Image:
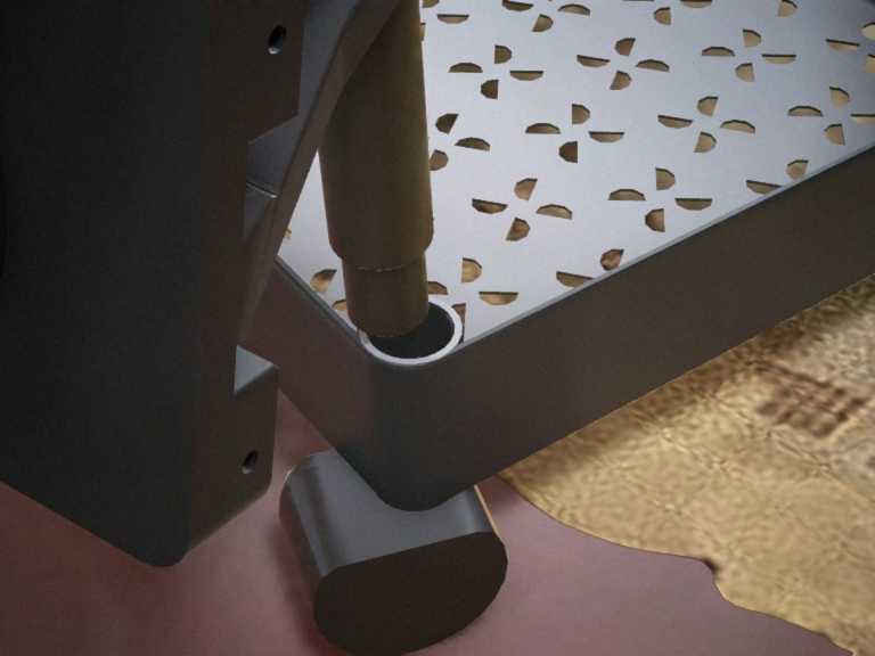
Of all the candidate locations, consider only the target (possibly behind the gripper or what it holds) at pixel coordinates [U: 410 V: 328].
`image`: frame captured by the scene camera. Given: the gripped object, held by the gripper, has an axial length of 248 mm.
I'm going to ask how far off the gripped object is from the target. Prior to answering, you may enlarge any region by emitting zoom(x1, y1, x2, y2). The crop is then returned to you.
zoom(210, 60, 560, 410)
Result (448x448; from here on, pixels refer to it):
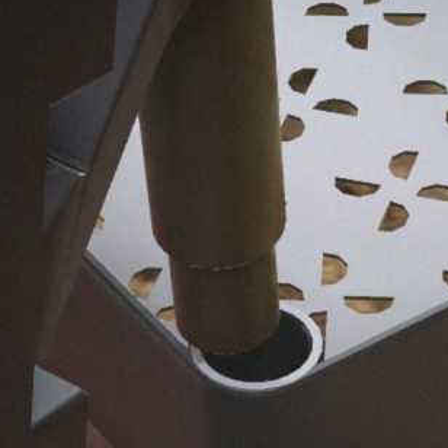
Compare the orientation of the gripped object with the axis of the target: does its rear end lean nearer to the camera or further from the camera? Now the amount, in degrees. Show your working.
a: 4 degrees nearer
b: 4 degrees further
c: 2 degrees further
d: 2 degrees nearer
If it were straight, the gripped object would be seen about 48° from end-on
It's seen about 44° from end-on
Its rear end leans 48 - 44 = 4° nearer to the camera, so its leading end points further from the camera
So: a
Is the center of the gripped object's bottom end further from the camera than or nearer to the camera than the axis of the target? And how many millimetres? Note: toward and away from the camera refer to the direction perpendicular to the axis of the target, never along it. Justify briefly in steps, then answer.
Leading end at [227, 319], target at [256, 344]
Gap along the axis ≈ 3.2 mm
Pushed straight in, it lands at [228, 337]
Its miss has a component of 7.5 px further from the camera
Scale that way ≈ 5.19 px/mm
Offset = 7.5 / 5.19 = 1.4 mm
So: Further, 1.4 mm
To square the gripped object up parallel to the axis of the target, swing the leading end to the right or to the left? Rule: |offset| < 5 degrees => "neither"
neither
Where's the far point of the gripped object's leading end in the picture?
[226, 281]
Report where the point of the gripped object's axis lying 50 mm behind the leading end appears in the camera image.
[199, 14]
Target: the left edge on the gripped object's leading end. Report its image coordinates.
[175, 322]
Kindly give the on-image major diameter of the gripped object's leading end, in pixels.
105 px
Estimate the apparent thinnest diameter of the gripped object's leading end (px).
75 px
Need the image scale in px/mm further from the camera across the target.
5.2
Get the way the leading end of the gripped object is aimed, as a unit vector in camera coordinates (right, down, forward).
[0.05, 0.69, 0.73]
